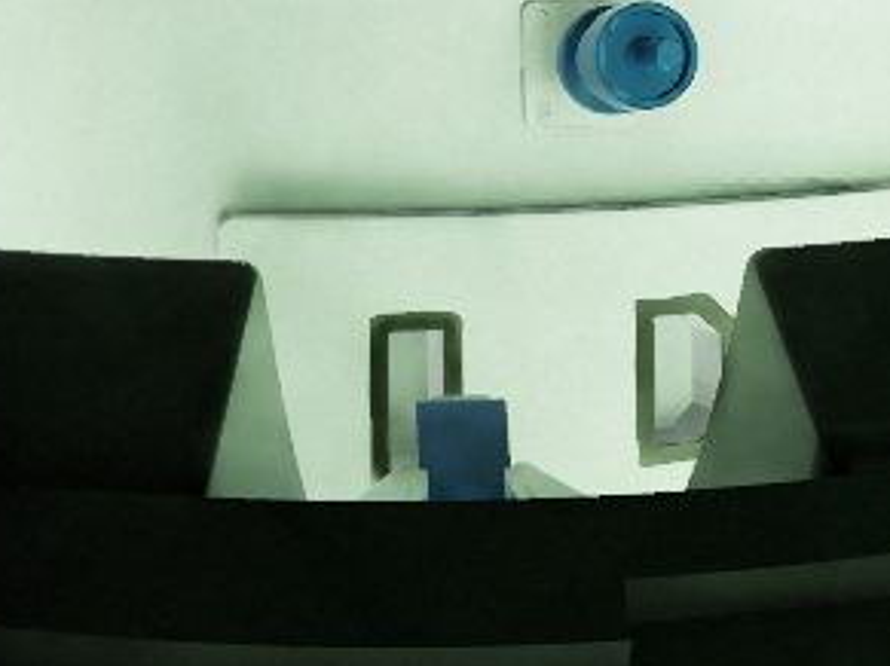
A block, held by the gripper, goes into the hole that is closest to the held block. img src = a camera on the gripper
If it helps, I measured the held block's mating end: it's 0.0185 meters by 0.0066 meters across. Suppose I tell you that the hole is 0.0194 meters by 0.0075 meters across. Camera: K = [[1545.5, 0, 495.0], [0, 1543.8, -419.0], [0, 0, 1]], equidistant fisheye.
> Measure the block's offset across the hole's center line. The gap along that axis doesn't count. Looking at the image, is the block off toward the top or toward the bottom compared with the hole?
It's off toward the bottom of the image.
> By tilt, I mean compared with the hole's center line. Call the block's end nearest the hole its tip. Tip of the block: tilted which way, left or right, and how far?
12° to the right
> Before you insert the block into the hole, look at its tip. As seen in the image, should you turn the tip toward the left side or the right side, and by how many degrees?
The left side, 12 degrees
